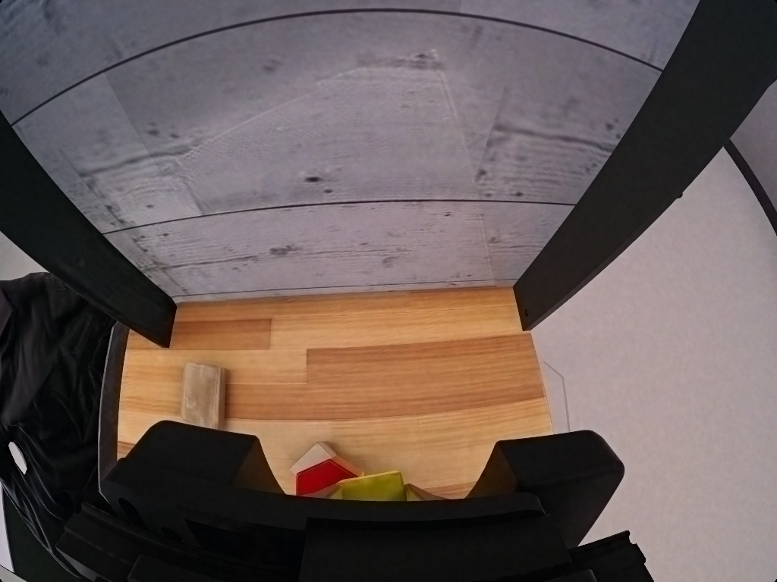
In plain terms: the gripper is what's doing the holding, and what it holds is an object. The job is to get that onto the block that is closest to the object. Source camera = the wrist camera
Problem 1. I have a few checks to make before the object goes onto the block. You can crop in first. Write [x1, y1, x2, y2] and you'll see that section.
[210, 302, 490, 582]
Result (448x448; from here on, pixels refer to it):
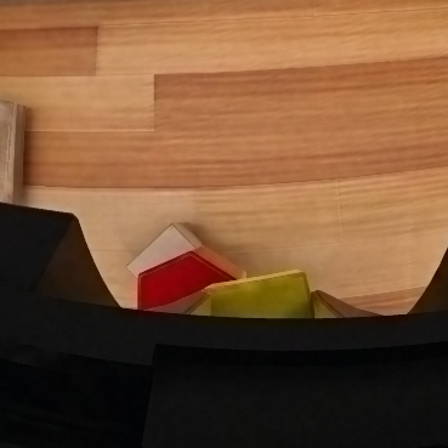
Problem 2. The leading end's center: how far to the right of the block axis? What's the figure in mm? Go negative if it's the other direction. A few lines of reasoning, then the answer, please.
Leading end at [263, 320], block at [188, 307]
Gap along the axis ≈ 19.0 mm
Pushed straight on, it lands at [263, 310]
Its miss has a component of 75.3 px right
Scale that way ≈ 2.87 px/mm
Offset = 75.3 / 2.87 = 26.2 mm
So: +26.2
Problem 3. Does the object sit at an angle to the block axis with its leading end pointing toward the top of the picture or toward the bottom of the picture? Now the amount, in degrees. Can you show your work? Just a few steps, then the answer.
Leading end at [263, 320]
10 mm back along its center line: [263, 324]
If it were straight, that would be at [263, 326]
The difference has a component of 2.4 px toward the top of the picture
At about 3.09 px/mm, that's 2.4 / 3.09 = 0.8 mm
Its back end leans asin(0.8 / 10) = 5° that way, so its leading end points toward the bottom of the picture
So: down, 5°
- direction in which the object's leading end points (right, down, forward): [-0.04, 0.49, 0.87]
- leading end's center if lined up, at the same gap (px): [180, 317]
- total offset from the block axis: 26.2 mm
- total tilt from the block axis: 5°
